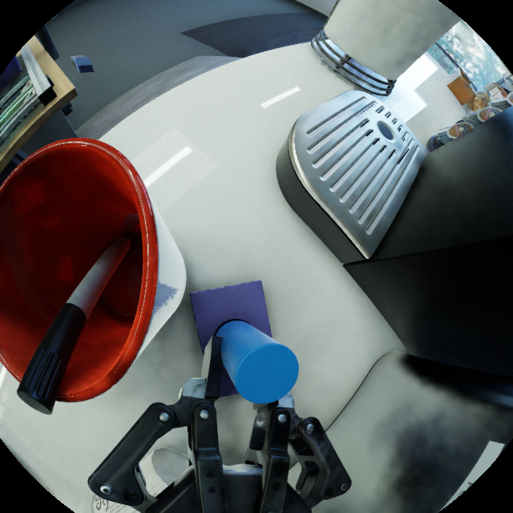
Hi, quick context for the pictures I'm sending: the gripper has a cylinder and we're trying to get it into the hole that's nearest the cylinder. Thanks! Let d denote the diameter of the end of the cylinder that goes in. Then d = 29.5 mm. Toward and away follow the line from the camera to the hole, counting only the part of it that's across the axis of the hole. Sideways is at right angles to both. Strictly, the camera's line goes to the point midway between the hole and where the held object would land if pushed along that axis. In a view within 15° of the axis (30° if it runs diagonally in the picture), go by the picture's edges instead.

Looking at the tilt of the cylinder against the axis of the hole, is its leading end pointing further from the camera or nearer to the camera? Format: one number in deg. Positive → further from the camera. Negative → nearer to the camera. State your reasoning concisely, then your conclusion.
If it were straight, the cylinder would be seen about 17° from end-on
It's seen about 20° from end-on
Its back end leans 20 - 17 = 3° further from the camera, so its leading end points nearer to the camera
So: -3

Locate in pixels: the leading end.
(236,341)

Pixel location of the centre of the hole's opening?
(235,340)

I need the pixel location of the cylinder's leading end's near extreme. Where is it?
(227,322)

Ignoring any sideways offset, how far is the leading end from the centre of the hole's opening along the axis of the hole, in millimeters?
4.7 mm

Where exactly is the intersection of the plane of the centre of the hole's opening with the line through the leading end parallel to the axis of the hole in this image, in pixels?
(235,339)

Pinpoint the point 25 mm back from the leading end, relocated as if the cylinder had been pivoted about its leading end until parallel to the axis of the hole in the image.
(242,352)

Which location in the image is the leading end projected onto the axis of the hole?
(236,341)
